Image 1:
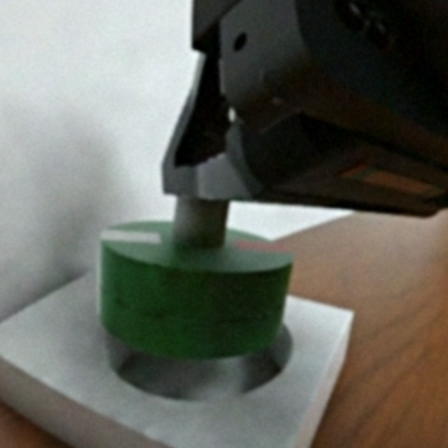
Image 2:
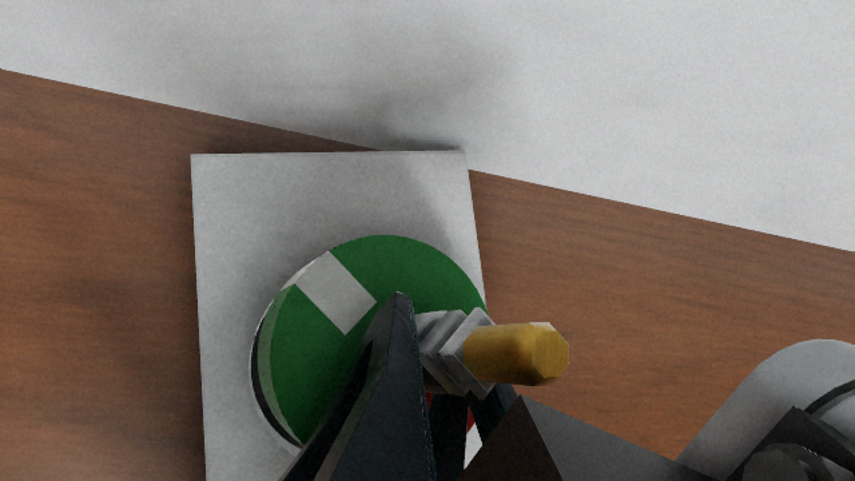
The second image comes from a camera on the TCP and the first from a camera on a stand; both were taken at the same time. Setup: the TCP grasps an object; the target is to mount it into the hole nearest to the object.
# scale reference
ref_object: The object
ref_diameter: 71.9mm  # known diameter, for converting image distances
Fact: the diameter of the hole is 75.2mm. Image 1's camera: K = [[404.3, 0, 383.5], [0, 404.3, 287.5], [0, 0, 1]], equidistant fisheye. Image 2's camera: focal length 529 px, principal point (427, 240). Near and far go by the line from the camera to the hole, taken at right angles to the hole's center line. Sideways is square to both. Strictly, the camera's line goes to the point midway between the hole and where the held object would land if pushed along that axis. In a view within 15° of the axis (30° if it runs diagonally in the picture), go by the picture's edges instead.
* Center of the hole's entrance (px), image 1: (197, 336)
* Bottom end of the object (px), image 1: (190, 313)
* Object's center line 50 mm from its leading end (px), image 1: (206, 180)
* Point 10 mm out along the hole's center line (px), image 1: (197, 313)
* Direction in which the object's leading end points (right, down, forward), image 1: [-0.23, 0.94, 0.26]
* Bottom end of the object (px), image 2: (364, 350)
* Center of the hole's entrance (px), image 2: (358, 361)
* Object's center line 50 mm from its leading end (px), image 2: (422, 351)
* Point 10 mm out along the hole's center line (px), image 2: (362, 362)
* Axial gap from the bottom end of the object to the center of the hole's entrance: 8 mm
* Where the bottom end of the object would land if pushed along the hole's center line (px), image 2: (360, 350)
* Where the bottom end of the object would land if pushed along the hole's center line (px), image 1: (191, 331)

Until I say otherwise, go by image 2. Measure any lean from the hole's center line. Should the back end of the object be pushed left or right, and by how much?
Left, 8°

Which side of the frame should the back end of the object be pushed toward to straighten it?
Left

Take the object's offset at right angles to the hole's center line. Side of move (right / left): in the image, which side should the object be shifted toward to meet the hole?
Left

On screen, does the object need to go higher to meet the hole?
No

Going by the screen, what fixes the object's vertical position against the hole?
Bring it lower
